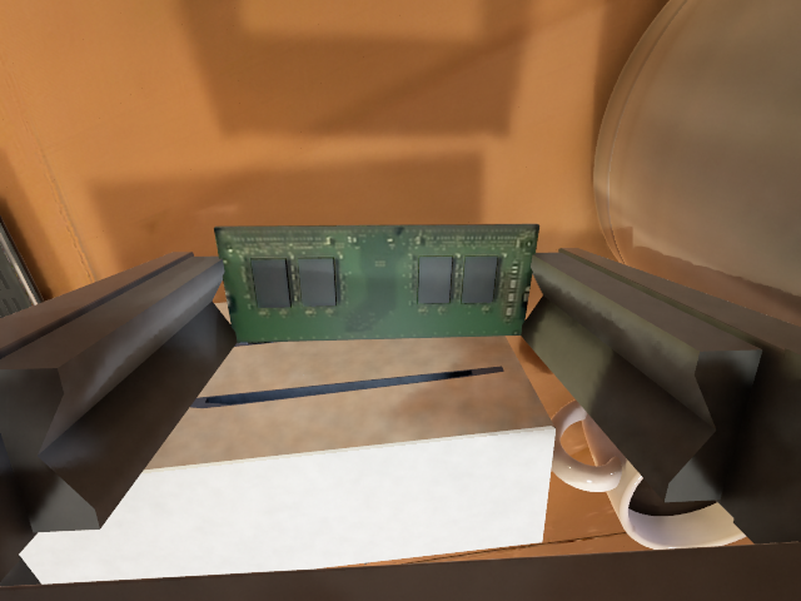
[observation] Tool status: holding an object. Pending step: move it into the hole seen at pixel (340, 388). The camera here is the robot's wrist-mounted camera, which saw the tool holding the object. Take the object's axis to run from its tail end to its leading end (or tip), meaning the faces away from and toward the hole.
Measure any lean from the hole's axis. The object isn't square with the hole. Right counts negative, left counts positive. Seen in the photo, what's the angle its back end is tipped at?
-5°
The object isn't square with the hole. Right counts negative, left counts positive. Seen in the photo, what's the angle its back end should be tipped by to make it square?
5°
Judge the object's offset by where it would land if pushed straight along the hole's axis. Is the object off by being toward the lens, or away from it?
Toward the lens, 5.7 mm.
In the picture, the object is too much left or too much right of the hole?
Too much right
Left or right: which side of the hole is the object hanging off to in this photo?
right
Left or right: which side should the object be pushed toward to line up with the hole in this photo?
left
